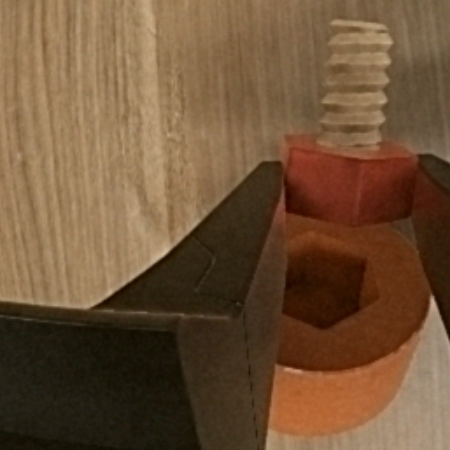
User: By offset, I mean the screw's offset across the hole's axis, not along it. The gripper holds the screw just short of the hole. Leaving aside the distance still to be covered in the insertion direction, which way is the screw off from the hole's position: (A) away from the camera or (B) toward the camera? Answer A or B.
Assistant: B
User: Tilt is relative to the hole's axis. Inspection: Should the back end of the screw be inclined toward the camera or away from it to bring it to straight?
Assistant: The back end should be inclined 25° toward the camera.
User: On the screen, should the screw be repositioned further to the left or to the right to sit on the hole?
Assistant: It should be repositioned further to the left.
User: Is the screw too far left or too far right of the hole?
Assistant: right
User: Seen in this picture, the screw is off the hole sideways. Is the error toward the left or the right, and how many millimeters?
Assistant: Toward the right, 3 mm
